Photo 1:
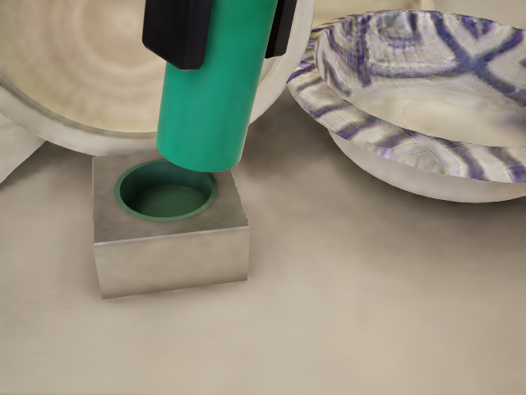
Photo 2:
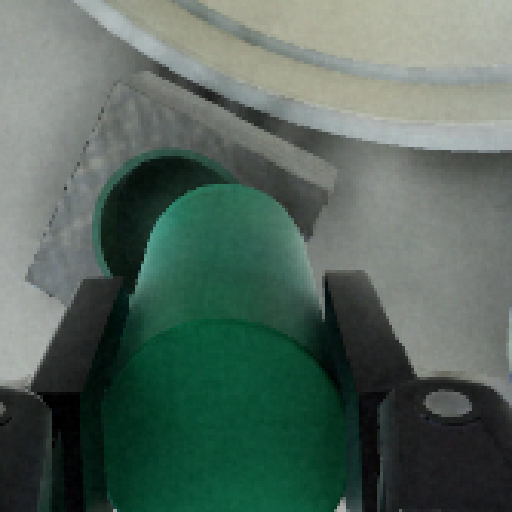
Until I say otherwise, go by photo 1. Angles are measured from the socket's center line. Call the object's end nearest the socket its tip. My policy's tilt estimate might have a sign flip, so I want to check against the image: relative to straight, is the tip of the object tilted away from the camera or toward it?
The tip is tilted toward the camera.
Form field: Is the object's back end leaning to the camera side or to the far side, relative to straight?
The back end leans 2° to the far side.
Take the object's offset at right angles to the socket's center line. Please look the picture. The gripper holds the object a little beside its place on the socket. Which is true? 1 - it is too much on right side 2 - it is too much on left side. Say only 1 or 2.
1
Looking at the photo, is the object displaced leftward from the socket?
No
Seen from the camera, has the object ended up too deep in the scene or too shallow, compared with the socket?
Too deep
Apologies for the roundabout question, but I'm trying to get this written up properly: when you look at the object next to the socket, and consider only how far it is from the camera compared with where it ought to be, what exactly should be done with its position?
Move it closer to the camera
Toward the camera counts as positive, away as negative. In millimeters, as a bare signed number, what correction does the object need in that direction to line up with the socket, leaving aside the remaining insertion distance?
6
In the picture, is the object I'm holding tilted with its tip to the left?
Yes
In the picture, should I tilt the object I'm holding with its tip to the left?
No
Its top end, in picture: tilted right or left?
right
